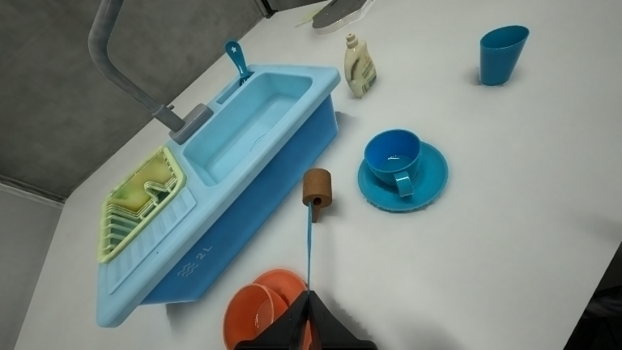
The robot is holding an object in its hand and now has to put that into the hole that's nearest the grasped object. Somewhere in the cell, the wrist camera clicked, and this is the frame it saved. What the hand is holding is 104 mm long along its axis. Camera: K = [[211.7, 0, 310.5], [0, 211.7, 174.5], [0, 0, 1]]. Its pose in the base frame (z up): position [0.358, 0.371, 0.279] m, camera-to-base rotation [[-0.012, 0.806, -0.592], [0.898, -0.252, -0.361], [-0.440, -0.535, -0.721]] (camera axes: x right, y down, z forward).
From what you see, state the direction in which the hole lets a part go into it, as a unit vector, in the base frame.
[-1.00, 0.00, 0.00]

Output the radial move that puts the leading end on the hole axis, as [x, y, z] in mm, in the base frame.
[0.0, 6.4, -4.7]

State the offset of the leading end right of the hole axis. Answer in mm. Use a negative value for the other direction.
-7.8

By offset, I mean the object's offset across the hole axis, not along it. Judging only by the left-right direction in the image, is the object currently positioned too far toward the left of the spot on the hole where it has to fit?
Yes

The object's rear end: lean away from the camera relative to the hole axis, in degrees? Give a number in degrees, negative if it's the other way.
0

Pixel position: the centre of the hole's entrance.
(317, 201)

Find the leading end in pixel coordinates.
(310, 202)

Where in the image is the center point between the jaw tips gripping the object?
(309, 294)

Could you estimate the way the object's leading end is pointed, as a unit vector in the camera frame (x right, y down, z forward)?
[0.02, -0.81, 0.59]

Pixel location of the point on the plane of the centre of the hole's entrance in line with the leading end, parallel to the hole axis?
(310, 200)
